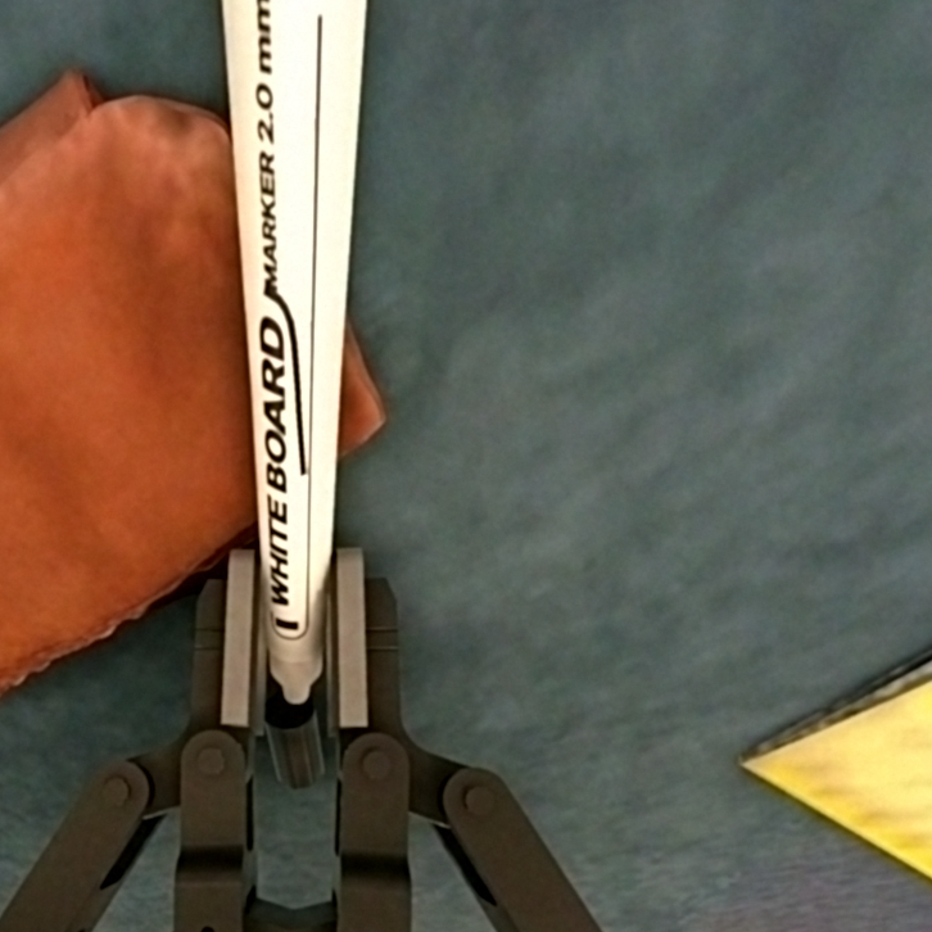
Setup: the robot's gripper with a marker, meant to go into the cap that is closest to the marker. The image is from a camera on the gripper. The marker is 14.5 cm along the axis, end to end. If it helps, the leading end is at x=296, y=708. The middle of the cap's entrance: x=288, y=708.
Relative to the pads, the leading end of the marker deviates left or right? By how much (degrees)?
Left, 1°

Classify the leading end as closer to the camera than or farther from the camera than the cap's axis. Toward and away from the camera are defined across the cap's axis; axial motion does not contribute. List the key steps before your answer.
Leading end at x=296, y=708, cap at x=288, y=708
Gap along the axis ≈ 3.5 mm
Pushed straight in, it lands at x=297, y=715
Its miss has a component of 8.6 px closer to the camera
Scale that way ≈ 2.79 px/mm
Offset = 8.6 / 2.79 = 3.1 mm
So: Closer

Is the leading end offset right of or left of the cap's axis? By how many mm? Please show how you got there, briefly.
Leading end at x=296, y=708, cap at x=288, y=708
Gap along the axis ≈ 3.5 mm
Pushed straight in, it lands at x=297, y=715
Its miss has a component of 7.8 px right
Scale that way ≈ 3.59 px/mm
Offset = 7.8 / 3.59 = 2.2 mm
So: Right, 2.2 mm

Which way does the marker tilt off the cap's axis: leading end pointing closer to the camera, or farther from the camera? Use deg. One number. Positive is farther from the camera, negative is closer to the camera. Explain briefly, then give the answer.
Leading end at x=296, y=708
50 mm back along its center line: x=295, y=560
If it were straight, that would be at x=269, y=559
The difference has a component of 4.6 px closer to the camera
At about 2.92 px/mm, that's 4.6 / 2.92 = 1.6 mm
Its rear end leans asin(1.6 / 50) = 2° that way, so its leading end points farther from the camera
So: 2

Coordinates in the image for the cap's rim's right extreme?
x=311, y=704

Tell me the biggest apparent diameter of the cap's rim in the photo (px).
46 px

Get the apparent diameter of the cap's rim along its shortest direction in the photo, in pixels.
36 px

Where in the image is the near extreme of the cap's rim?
x=291, y=727

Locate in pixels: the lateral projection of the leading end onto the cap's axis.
x=286, y=701

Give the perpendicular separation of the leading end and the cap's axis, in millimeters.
3.8 mm
